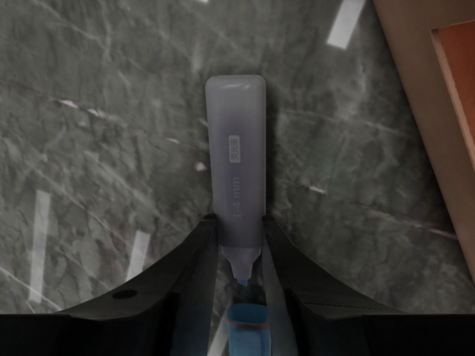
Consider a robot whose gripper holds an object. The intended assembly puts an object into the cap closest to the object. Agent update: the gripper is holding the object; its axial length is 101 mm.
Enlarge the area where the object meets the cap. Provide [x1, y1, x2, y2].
[170, 206, 320, 356]
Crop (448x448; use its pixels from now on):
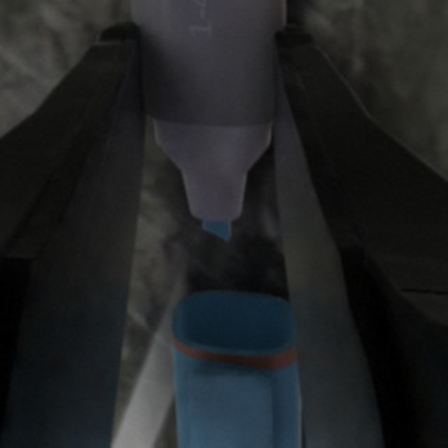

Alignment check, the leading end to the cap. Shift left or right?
Right

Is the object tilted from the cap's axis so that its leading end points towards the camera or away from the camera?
Away

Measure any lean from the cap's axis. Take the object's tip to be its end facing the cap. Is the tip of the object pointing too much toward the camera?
No

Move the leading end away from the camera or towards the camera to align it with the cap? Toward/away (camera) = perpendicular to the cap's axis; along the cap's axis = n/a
Away

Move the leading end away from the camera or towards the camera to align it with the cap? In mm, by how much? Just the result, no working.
3 mm away
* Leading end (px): [222, 237]
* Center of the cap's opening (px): [236, 321]
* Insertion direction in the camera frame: [0.04, 0.94, 0.34]
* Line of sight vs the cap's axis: 47 deg
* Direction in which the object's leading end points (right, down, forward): [0.03, 0.92, 0.39]
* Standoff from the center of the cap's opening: 21 mm
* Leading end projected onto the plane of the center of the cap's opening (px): [225, 334]
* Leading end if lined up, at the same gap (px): [233, 225]
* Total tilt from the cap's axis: 3 deg
